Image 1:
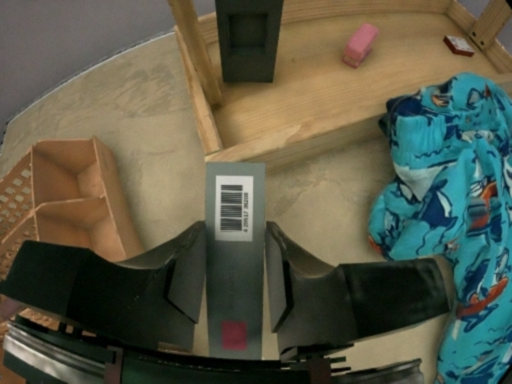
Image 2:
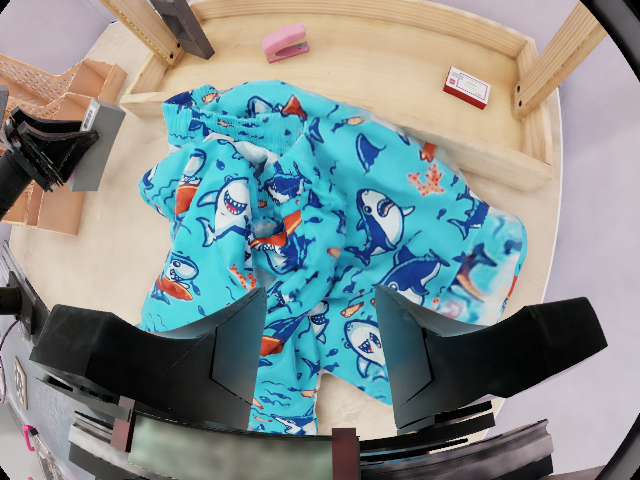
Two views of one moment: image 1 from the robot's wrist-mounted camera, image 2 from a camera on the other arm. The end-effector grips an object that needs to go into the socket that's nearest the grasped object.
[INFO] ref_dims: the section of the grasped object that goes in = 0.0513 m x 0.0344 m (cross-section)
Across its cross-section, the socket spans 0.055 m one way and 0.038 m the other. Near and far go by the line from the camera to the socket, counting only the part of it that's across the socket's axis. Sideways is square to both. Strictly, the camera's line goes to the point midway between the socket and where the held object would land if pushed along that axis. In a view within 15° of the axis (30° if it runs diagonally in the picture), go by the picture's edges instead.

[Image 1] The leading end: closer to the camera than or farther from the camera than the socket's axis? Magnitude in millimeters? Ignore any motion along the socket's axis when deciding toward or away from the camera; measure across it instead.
1.7 mm farther

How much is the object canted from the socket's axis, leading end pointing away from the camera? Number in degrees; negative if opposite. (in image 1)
-14

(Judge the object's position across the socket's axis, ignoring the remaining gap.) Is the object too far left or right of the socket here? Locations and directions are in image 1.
left

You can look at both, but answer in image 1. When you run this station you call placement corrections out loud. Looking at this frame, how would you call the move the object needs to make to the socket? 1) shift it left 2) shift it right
2

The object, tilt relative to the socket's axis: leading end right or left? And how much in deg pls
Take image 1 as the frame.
1° right

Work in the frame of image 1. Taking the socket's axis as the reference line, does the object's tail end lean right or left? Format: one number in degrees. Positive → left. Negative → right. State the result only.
1
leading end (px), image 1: (237, 168)
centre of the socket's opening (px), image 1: (247, 35)
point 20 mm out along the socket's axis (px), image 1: (247, 47)
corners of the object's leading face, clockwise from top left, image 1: (206, 161), (265, 162), (261, 174), (217, 173)
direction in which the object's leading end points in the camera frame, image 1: [0.02, -1.00, 0.07]
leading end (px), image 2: (109, 105)
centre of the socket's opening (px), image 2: (176, 27)
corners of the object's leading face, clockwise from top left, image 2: (91, 97), (117, 105), (127, 113), (100, 105)
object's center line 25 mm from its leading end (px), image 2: (101, 121)
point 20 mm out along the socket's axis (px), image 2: (167, 36)
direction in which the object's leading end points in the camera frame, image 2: [0.56, -0.80, -0.21]
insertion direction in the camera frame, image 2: [0.56, -0.83, 0.03]
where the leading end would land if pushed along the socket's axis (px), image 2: (175, 27)
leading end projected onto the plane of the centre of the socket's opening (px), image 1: (242, 36)
